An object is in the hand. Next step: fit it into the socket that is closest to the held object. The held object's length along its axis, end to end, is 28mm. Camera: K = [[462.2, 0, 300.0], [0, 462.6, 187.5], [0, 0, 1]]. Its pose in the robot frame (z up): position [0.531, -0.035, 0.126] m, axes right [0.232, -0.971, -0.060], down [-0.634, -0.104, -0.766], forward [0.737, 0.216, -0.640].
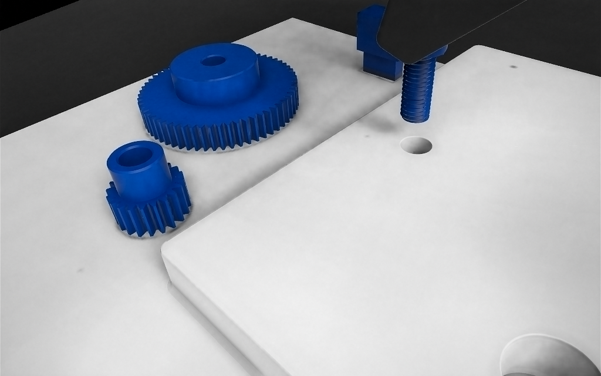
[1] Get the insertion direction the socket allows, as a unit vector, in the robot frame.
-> [0.00, 0.00, -1.00]
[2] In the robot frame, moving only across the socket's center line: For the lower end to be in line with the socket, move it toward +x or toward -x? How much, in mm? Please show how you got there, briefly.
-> Move to the right ≈ 1.4 mm, along [-0.01, -1.00, 0.00]
Move away from the viewer ≈ -2.1 mm, along [1.00, -0.01, 0.00]
x: 1.4 × -0.01 + -2.1 × 1.0 = -2.1 mm
Final answer: -x, 2.1 mm
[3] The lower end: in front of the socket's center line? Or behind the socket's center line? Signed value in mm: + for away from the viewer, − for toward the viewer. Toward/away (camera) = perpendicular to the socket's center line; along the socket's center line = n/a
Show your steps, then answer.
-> Lower end at (414, 115), socket at (416, 144)
Gap along the axis ≈ 8.5 mm
Pushed straight in, it lands at (411, 140)
Its miss has a component of 4.0 px away from the viewer
Scale that way ≈ 1.9 px/mm
Offset = 4.0 / 1.9 = 2.1 mm
Final answer: 2.1
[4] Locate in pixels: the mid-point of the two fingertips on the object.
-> (403, 45)
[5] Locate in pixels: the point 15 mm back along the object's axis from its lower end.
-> (419, 67)
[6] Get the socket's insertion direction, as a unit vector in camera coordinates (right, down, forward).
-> [0.06, 0.77, 0.64]
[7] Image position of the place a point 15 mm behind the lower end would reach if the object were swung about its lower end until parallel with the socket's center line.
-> (420, 66)
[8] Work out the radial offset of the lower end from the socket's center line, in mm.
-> 2.5 mm
